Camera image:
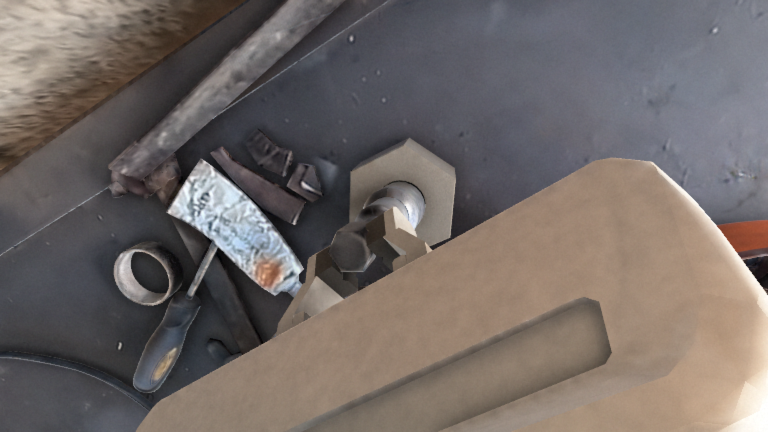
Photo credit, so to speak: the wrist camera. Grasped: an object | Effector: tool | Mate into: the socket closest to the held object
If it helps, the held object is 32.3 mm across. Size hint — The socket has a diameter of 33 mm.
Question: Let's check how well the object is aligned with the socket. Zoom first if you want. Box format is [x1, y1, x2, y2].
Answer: [310, 160, 450, 300]
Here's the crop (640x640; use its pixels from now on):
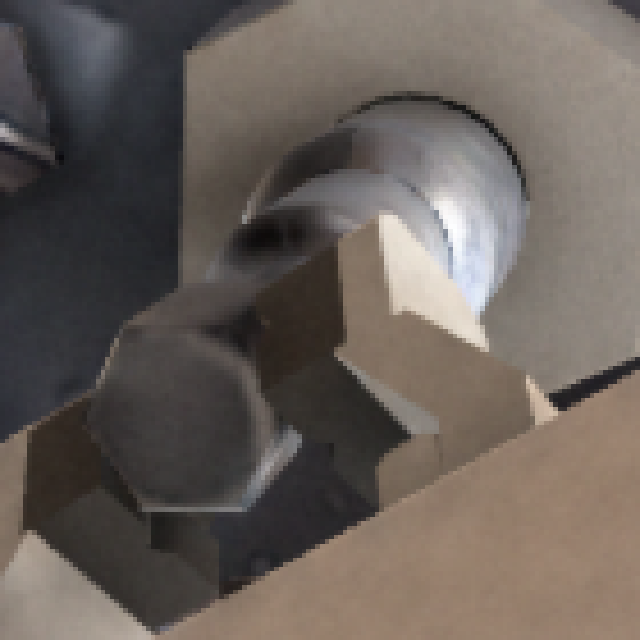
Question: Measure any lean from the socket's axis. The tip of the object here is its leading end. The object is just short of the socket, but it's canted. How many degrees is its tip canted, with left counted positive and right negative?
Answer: -7°
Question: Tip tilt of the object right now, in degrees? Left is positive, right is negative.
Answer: -7°
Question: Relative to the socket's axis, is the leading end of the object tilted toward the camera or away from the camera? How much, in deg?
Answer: Away, 3 deg
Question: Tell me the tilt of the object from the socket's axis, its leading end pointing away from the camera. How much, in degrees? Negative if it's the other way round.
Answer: 3
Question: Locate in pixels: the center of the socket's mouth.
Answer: x=413, y=205
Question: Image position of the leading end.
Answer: x=413, y=211
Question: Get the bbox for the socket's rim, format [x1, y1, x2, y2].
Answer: [300, 92, 528, 314]
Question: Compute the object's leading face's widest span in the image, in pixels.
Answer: 227 px
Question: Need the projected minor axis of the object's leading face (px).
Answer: 218 px
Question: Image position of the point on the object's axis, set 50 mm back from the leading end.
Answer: x=335, y=283
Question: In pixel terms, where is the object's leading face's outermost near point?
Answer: x=455, y=107
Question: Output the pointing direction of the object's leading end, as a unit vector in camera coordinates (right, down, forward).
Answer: [0.22, -0.19, 0.96]
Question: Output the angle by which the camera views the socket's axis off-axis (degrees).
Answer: 16 deg
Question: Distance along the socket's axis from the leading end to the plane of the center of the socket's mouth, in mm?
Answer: 3.1 mm
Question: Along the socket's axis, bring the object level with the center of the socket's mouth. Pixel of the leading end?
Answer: x=416, y=206
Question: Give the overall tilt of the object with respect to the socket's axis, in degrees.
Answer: 7 deg
